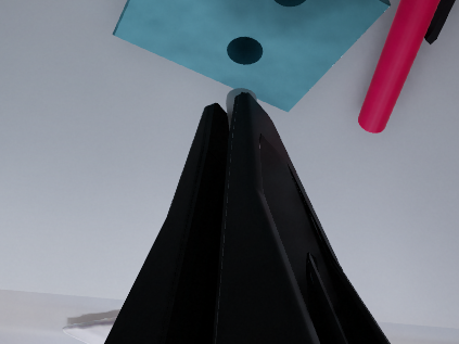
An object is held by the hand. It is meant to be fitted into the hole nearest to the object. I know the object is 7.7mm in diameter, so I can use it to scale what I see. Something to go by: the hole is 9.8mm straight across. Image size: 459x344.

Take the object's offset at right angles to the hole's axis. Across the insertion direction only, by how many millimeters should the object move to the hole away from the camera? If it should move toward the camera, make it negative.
-4.9 mm
